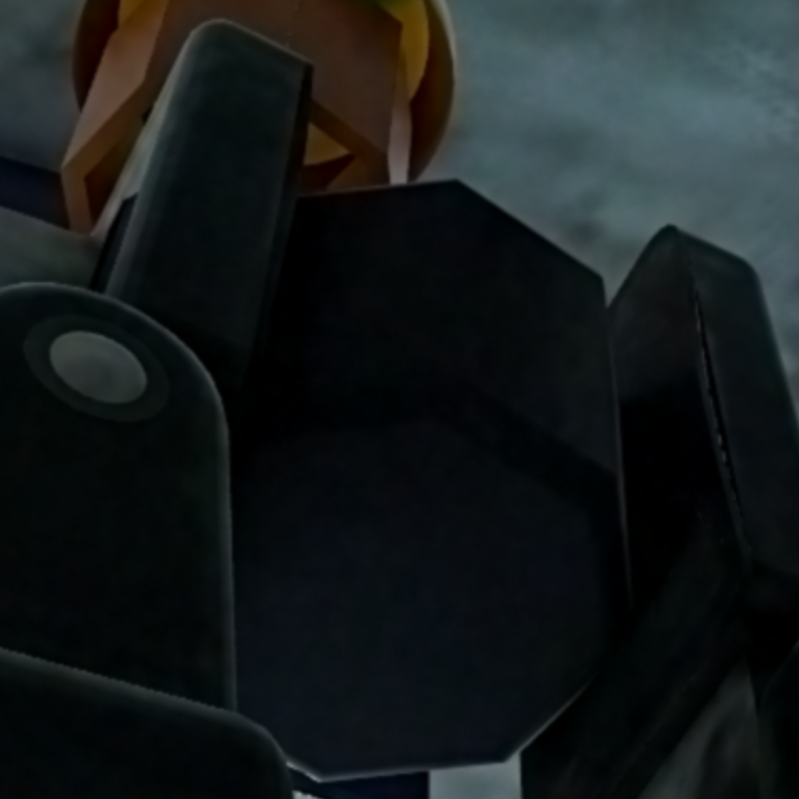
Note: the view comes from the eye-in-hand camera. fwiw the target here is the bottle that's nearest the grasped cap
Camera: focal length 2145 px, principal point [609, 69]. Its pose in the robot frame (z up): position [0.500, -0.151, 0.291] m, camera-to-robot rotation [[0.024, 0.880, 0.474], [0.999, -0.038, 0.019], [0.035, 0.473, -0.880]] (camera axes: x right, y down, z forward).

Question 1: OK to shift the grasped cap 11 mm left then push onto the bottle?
Yes. It's already straight, so go ahead.
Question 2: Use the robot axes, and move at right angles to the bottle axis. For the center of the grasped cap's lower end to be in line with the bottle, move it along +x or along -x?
-x
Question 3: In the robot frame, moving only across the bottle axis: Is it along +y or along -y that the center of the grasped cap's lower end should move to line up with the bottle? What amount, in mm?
-y, 11 mm
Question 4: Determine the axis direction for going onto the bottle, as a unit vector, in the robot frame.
[0.00, 0.00, -1.00]
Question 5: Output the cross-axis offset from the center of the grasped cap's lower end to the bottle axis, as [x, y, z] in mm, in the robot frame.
[-2.4, -11.0, 0.0]
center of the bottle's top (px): [232, 220]
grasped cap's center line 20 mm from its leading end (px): [380, 585]
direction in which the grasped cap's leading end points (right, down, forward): [-0.04, -0.46, 0.89]
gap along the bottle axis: 12 mm
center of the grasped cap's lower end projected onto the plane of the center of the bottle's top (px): [408, 245]
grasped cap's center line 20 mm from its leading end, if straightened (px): [378, 590]
